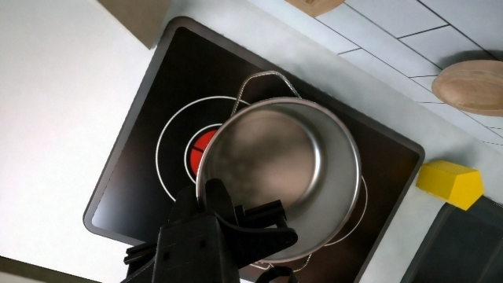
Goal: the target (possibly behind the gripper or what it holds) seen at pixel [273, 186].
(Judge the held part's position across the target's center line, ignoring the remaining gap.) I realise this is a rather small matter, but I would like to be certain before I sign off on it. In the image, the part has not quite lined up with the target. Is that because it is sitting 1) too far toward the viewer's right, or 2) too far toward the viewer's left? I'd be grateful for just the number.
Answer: 2
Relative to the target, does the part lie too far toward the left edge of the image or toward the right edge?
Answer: It lies too far toward the left edge.
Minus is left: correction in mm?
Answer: 9 mm
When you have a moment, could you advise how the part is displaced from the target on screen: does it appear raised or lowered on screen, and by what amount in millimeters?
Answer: Raised, 21 mm
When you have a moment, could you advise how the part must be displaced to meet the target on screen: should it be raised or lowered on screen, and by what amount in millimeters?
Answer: Lowered, 21 mm
